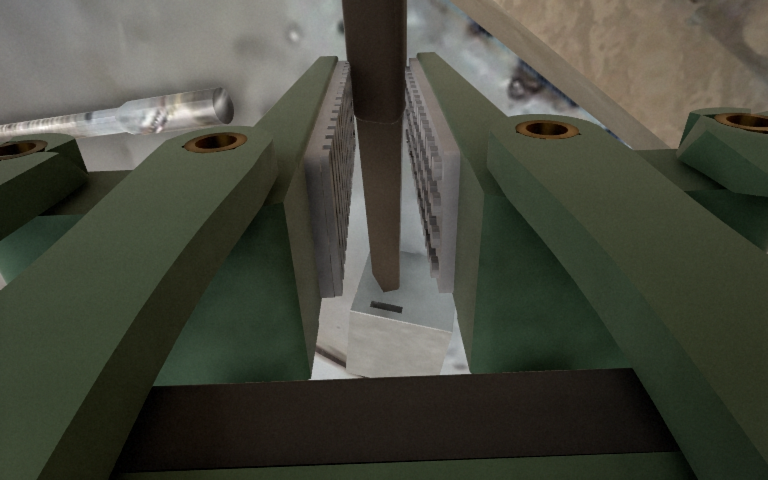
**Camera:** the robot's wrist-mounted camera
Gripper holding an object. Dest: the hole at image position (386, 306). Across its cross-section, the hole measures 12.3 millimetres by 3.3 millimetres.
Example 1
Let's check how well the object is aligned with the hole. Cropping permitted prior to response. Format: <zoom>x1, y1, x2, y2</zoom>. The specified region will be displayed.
<zoom>320, 210, 440, 330</zoom>
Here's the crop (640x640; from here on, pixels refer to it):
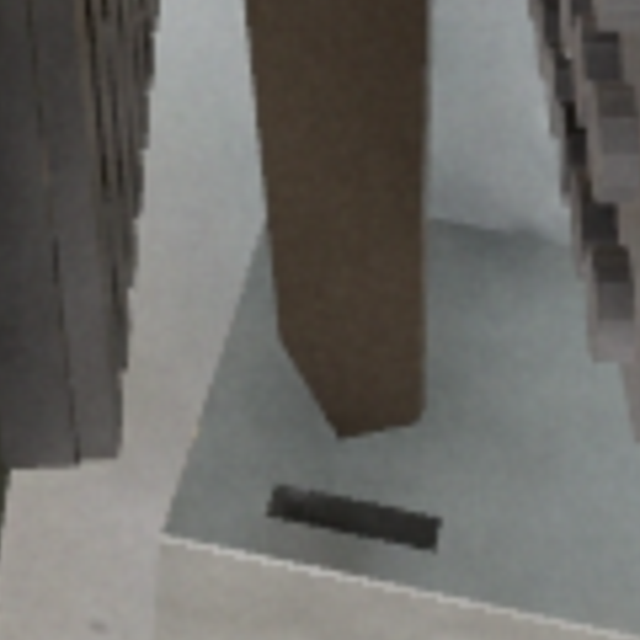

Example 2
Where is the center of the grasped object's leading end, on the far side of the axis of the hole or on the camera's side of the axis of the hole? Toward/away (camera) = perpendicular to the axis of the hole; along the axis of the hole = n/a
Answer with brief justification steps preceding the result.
Leading end at (352, 434), hole at (354, 516)
Gap along the axis ≈ 2.7 mm
Pushed straight in, it lands at (349, 458)
Its miss has a component of 56.8 px away from the camera
Scale that way ≈ 10.53 px/mm
Offset = 56.8 / 10.53 = 5.4 mm
Answer: Far side

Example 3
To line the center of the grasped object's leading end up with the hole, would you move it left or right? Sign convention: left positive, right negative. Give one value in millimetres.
-0.9

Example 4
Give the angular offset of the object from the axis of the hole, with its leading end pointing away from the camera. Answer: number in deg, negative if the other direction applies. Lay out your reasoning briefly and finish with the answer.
Leading end at (352, 434)
30 mm back along its center line: (340, 144)
If it were straight, that would be at (397, 120)
The difference has a component of 28.6 px towards the camera
At about 10.23 px/mm, that's 28.6 / 10.23 = 2.8 mm
Its tail end leans asin(2.8 / 30) = 5° that way, so its leading end points away from the camera
Answer: 5

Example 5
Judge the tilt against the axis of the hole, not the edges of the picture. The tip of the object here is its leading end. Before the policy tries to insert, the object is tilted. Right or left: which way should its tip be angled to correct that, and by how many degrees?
Left, 6 degrees

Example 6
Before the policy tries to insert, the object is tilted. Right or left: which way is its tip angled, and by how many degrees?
Right, 6 degrees

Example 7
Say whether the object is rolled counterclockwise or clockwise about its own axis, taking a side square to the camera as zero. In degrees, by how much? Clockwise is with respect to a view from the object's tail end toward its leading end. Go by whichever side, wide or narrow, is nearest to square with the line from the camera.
19° clockwise
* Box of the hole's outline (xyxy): [265, 482, 442, 552]
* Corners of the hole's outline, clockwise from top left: (274, 482), (442, 517), (434, 552), (265, 516)
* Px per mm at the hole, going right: 14.0
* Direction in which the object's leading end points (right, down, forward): [0.03, 0.69, 0.72]
